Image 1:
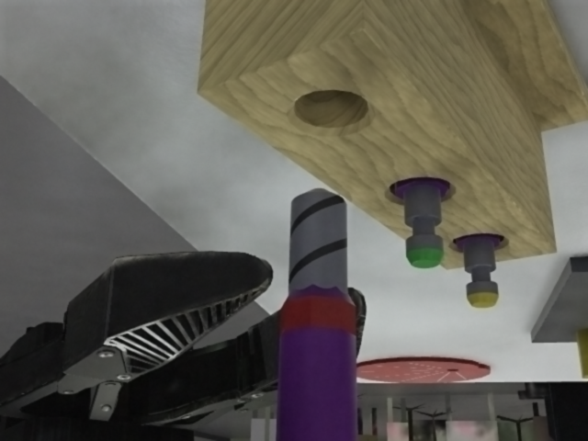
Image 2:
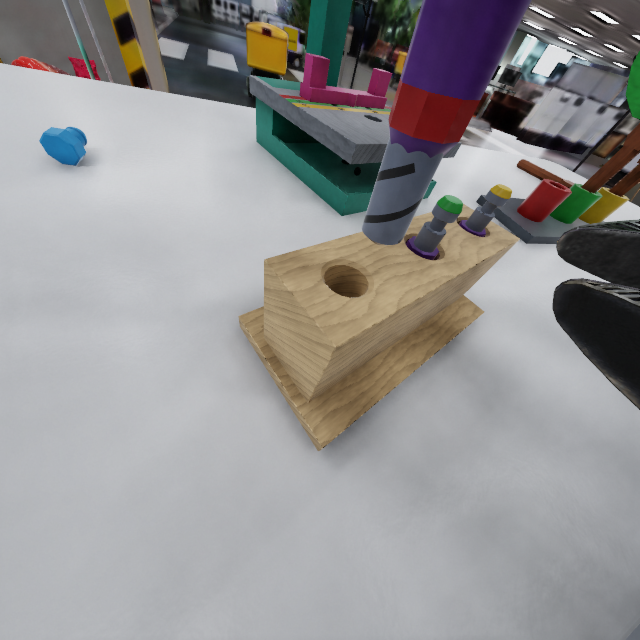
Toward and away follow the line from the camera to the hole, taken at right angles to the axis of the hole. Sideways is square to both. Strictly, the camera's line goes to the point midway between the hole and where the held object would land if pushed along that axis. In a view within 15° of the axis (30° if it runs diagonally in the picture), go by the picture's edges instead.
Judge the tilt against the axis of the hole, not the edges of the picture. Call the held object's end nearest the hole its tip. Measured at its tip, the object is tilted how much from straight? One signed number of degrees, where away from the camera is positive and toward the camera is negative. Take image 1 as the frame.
+3.4°
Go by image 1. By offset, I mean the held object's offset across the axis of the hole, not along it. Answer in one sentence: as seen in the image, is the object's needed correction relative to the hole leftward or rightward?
Its needed correction is rightward.
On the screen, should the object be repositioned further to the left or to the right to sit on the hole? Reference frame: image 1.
It should be repositioned further to the right.
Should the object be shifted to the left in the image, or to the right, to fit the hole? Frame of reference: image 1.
It should be shifted to the right.
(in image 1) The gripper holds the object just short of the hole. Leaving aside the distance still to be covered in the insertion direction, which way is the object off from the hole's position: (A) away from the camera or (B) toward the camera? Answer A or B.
A
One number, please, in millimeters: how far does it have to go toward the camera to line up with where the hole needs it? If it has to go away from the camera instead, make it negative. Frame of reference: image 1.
+3.9 mm
